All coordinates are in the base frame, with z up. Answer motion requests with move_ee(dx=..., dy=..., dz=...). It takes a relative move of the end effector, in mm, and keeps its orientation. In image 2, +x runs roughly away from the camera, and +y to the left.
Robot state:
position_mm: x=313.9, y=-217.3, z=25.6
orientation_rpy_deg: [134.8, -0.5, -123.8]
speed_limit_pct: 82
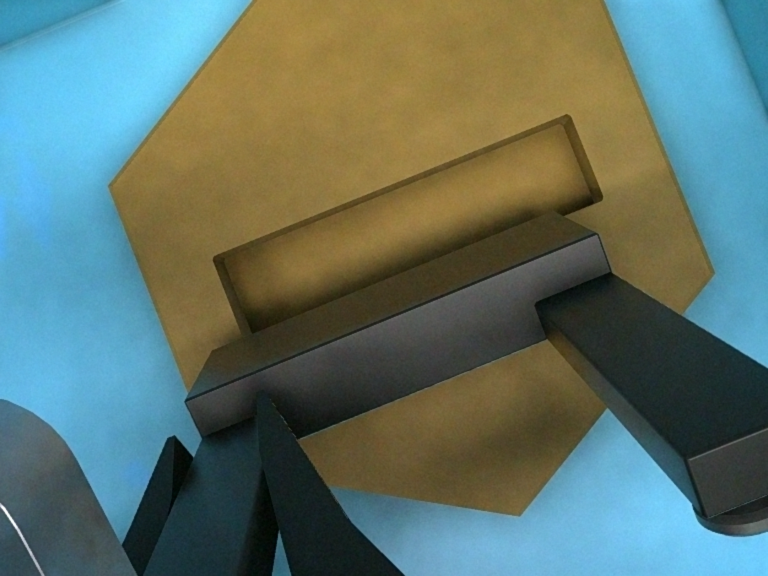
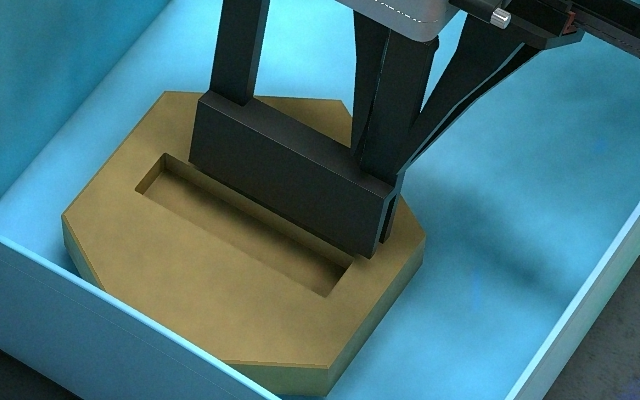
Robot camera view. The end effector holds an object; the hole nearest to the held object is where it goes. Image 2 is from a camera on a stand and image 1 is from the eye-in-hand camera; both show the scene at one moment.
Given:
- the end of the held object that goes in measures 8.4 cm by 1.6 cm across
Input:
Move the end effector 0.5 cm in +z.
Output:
move_ee(dx=0.0, dy=0.0, dz=5.0)
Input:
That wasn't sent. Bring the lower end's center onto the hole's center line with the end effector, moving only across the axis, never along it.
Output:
move_ee(dx=-8.7, dy=17.5, dz=0.0)
